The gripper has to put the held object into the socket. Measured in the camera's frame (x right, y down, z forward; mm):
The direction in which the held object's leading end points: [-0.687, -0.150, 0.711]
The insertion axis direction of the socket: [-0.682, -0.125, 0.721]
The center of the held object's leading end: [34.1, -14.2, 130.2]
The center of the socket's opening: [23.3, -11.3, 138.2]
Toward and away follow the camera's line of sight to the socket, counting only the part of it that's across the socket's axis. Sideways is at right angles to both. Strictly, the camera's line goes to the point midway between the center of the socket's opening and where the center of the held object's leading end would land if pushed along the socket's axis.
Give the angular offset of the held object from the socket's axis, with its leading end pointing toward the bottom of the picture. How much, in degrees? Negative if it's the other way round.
-1

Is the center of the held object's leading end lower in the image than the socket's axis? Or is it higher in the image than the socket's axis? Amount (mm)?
4.5 mm higher

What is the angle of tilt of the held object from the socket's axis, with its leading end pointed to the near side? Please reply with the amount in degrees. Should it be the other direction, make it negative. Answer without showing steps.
1
